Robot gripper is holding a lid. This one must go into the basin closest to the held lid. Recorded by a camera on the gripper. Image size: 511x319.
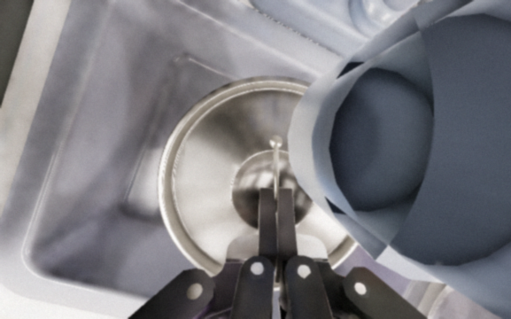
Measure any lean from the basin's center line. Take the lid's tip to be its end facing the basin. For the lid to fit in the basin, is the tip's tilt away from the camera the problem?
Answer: Yes
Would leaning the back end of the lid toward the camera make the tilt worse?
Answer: Yes
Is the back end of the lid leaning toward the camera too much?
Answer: Yes
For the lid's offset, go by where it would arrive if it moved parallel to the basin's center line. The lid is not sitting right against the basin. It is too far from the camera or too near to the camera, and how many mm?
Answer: Too near to the camera, by 11.8 mm.
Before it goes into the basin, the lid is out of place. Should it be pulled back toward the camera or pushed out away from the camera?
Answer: Pushed out
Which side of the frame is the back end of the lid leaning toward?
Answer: Left
